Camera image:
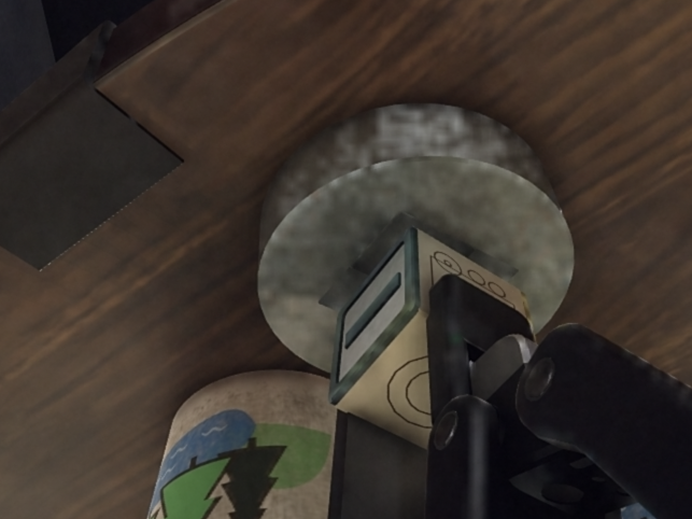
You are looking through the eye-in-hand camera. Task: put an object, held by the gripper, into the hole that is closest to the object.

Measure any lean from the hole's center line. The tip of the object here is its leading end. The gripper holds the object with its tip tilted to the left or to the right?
The tip is tilted to the right.
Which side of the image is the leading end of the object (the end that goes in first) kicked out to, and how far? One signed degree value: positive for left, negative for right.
-4°
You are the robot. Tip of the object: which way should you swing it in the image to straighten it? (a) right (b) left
b
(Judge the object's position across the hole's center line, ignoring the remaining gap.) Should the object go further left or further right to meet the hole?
left
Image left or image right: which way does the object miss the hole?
Image right
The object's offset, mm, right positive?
2 mm
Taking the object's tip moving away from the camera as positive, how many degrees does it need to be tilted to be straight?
-11°
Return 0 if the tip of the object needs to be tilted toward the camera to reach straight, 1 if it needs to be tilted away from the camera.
0
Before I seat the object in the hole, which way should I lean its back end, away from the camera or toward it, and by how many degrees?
Away from the camera, by 11 degrees.
